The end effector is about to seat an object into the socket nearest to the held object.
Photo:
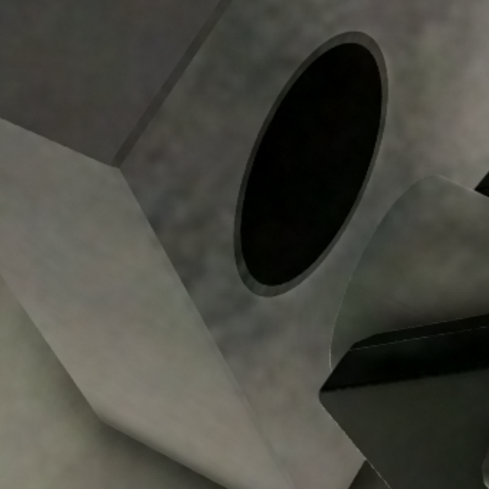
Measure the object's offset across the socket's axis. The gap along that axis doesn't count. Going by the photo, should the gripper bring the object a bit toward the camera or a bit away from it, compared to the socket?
A bit toward the camera, 15.0 mm.
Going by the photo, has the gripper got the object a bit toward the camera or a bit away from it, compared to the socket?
A bit away from the camera, 15.0 mm.
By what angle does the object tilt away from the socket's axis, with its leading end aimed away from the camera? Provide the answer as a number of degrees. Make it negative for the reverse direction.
-4
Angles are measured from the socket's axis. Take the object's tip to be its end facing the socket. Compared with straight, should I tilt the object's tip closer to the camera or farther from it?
Farther from the camera.
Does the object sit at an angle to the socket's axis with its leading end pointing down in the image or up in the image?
up
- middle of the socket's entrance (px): [313, 165]
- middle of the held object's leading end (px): [390, 280]
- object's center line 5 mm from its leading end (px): [436, 302]
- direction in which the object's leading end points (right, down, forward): [-0.76, -0.35, 0.54]
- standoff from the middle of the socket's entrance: 5.2 mm
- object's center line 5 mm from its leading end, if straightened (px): [435, 300]
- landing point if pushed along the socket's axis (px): [343, 259]
